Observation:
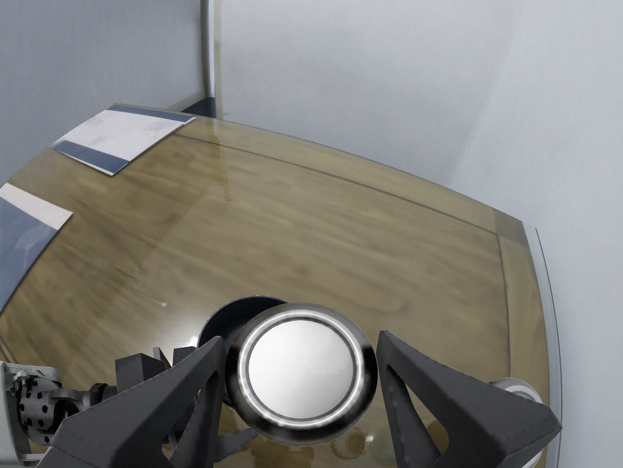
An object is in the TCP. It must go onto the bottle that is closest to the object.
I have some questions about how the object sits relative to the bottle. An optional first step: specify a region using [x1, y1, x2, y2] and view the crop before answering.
[110, 148, 430, 468]
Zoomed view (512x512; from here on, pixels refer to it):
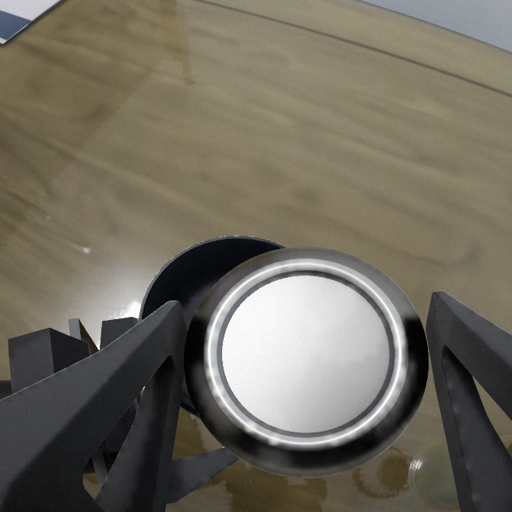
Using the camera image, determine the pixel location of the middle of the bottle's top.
[237, 323]
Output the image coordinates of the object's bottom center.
[306, 360]
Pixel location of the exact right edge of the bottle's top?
[341, 328]
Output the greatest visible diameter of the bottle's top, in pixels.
203 px
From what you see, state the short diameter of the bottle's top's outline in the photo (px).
188 px
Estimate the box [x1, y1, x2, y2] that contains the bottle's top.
[138, 235, 339, 424]
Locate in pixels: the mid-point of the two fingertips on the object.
[305, 319]
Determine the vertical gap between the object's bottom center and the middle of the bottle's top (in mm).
6 mm
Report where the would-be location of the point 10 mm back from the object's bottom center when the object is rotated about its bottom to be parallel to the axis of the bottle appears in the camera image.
[309, 351]
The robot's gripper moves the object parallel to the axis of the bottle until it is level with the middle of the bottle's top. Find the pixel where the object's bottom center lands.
[304, 365]
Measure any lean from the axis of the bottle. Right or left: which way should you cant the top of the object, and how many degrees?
Right, 5 degrees
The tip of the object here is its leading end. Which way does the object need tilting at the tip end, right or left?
Left
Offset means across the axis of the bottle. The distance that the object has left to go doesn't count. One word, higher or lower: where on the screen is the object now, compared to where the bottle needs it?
lower
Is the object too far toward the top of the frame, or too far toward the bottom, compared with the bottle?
Too far toward the bottom
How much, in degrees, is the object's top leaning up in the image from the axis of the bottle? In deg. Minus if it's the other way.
-2
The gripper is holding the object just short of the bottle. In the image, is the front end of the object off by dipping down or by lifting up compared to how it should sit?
up
